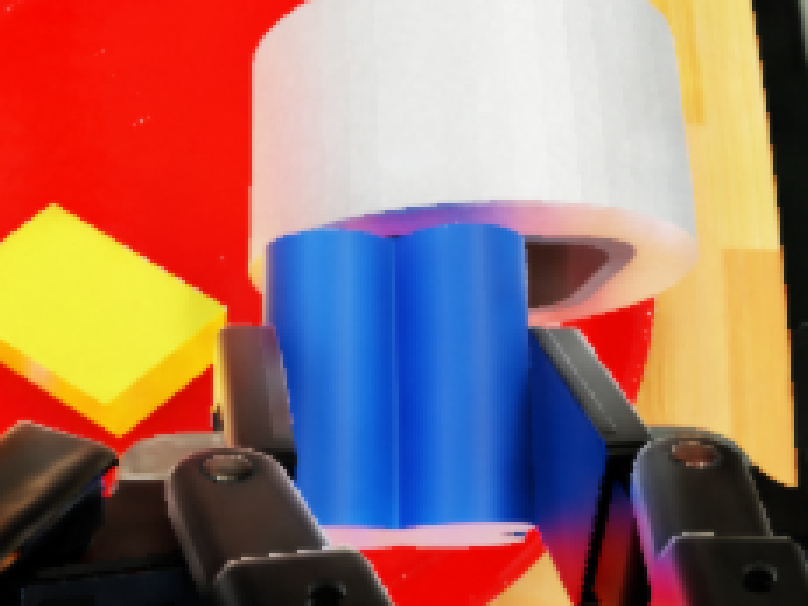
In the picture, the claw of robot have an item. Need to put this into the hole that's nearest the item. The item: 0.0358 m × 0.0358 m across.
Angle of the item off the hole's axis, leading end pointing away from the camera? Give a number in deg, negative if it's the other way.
0

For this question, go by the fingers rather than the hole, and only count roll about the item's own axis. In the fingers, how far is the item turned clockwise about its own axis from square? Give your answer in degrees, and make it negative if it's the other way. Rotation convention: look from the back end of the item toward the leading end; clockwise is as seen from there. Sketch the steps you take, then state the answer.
Across its leading end, its midline runs from (272, 269) to (520, 259)
Square in the fingers, that would run from (271, 262) to (517, 266)
So it's rolled about 11° anticlockwise
=> -11

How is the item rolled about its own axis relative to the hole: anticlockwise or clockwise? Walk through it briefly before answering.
Across its leading end, its midline runs from (272, 269) to (520, 259)
Matched to the hole, that would run from (271, 262) to (516, 266)
So it's rolled about 11° anticlockwise
=> anticlockwise

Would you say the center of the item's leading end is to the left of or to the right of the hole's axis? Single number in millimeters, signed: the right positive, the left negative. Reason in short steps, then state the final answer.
Leading end at (396, 265), hole at (474, 278)
Gap along the axis ≈ 4.8 mm
Pushed straight in, it lands at (395, 233)
Its miss has a component of 77.8 px to the left
Scale that way ≈ 6.51 px/mm
Offset = 77.8 / 6.51 = 12.0 mm
=> -12.0

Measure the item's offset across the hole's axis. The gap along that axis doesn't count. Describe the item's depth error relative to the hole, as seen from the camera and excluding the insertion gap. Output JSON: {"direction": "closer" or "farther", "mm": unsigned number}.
{"direction": "closer", "mm": 25.6}

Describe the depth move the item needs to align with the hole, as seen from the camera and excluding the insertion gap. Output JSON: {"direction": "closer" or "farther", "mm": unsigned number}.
{"direction": "farther", "mm": 25.6}
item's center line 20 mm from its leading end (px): (398, 402)
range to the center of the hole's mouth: 21.3 cm
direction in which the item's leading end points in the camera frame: [0.04, -0.91, 0.42]
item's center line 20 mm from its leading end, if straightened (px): (397, 403)
